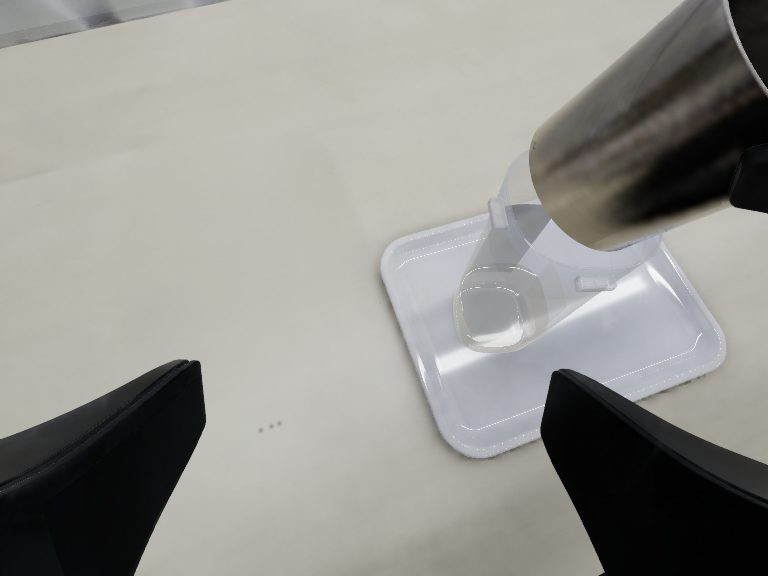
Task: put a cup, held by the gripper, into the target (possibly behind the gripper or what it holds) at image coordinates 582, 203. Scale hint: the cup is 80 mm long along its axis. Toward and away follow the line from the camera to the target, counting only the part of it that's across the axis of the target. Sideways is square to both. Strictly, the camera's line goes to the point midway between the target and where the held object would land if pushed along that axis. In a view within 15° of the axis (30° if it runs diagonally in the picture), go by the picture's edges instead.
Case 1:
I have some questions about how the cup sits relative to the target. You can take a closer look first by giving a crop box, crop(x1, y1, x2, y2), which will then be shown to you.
crop(308, 40, 768, 500)
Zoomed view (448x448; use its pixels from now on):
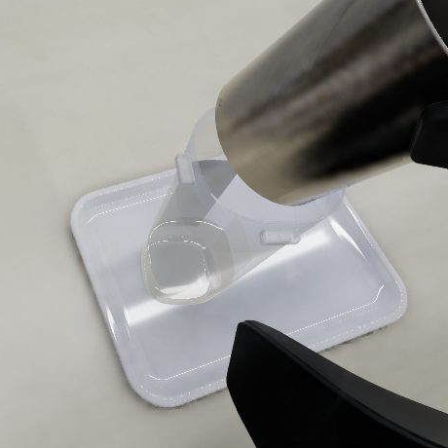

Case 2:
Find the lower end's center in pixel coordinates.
(275, 136)

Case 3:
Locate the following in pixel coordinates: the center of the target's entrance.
(266, 159)

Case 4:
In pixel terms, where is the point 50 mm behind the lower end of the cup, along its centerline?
(383, 71)

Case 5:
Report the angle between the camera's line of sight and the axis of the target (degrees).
44°

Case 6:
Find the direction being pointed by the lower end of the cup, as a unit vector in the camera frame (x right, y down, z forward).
[-0.35, 0.24, 0.90]

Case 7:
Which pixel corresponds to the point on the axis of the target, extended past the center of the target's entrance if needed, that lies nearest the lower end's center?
(285, 136)

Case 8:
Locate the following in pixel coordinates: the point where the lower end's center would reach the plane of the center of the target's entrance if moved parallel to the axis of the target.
(257, 159)

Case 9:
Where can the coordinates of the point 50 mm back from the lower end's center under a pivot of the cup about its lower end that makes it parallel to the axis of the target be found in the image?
(343, 49)

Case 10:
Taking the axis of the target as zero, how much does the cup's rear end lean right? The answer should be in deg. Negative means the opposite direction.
+19

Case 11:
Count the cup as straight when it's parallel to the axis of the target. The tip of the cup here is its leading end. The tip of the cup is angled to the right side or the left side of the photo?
It is angled to the left side.

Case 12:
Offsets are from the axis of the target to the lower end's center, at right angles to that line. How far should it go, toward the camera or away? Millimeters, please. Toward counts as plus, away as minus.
-3 mm

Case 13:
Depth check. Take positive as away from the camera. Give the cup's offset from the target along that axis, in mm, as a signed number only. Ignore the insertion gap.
-3

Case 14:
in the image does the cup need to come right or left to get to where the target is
right

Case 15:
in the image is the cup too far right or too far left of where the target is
too far left

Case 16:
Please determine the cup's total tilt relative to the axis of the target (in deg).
20°
